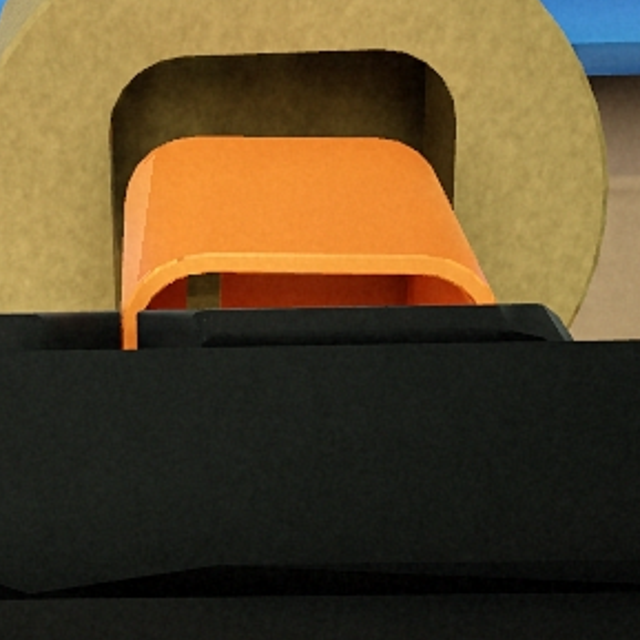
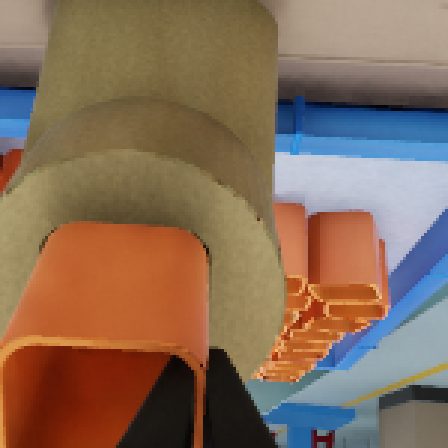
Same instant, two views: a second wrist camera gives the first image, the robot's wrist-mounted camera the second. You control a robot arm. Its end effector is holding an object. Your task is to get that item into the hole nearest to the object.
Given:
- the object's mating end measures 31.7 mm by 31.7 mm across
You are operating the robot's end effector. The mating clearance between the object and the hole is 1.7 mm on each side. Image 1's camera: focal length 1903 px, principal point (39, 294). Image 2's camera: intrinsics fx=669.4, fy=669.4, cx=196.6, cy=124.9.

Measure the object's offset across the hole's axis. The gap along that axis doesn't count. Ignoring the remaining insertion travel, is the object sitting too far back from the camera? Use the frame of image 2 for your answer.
No.
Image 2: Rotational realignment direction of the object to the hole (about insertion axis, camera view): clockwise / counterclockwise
counterclockwise
